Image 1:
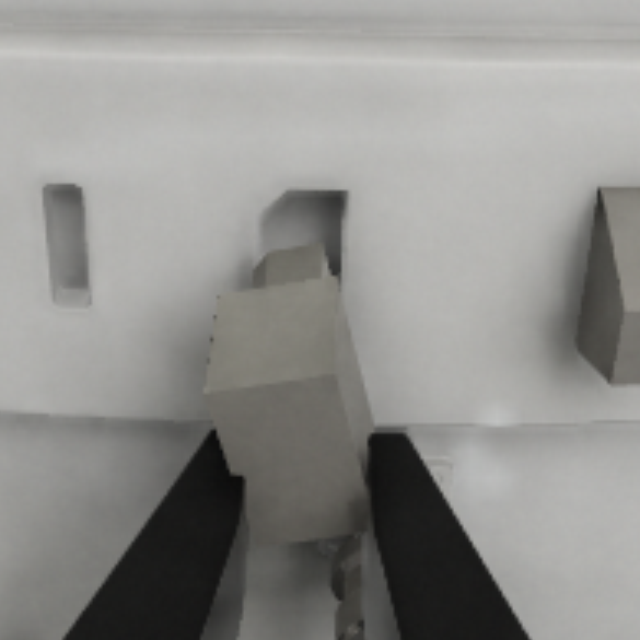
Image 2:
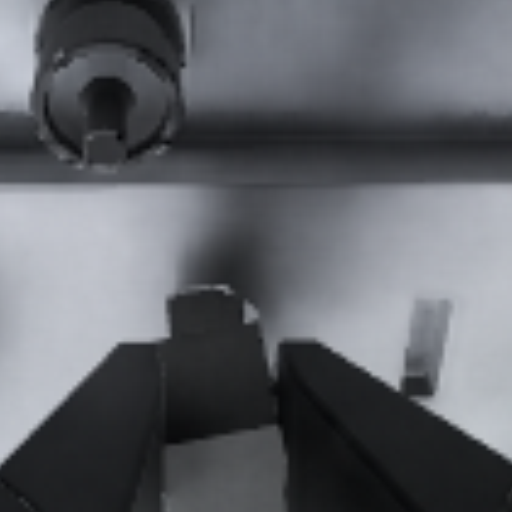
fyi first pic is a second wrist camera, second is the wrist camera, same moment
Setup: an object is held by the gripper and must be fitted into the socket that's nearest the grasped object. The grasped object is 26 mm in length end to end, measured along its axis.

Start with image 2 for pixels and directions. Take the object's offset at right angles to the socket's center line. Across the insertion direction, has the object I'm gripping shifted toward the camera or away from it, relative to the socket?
It has shifted toward the camera.
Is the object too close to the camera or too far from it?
Too close
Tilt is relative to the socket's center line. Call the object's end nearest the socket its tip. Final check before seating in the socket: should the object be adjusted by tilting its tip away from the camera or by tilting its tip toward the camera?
It should be adjusted by tilting its tip 2° toward the camera.
